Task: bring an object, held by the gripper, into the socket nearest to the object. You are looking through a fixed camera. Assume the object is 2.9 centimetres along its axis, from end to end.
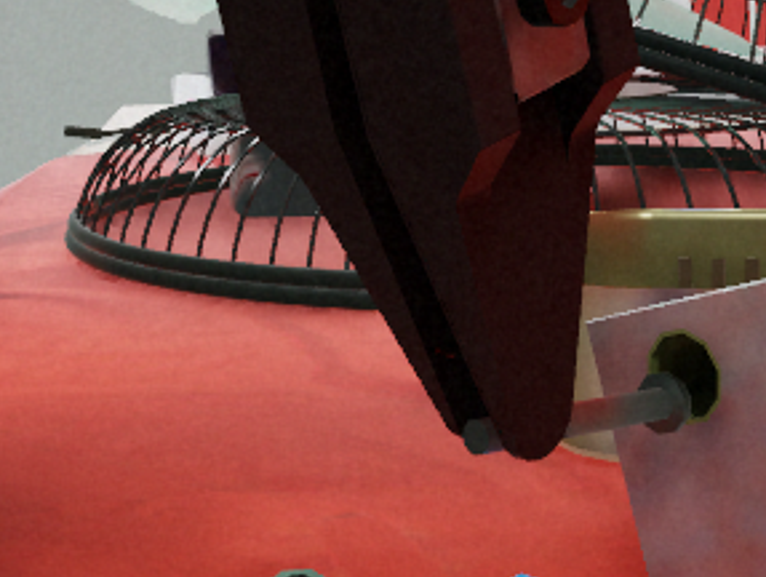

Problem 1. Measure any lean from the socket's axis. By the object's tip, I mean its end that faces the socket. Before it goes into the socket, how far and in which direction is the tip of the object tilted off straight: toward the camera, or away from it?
2° away from the camera
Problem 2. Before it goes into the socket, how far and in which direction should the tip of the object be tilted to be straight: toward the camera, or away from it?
2° toward the camera
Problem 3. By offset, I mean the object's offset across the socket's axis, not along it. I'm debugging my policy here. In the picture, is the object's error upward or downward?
Downward
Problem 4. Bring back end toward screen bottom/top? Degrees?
Toward screen bottom, 4°
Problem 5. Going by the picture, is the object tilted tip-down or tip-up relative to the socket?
tip-down
